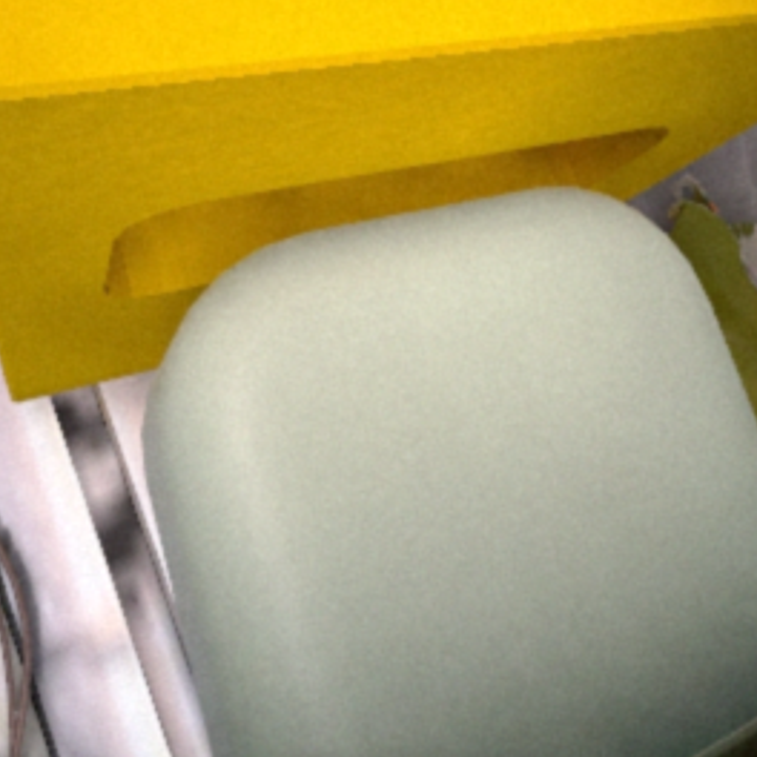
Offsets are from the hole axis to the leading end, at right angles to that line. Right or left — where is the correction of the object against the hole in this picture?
Right
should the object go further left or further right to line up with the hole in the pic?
further right
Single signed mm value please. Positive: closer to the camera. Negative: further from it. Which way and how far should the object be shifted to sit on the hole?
4.3
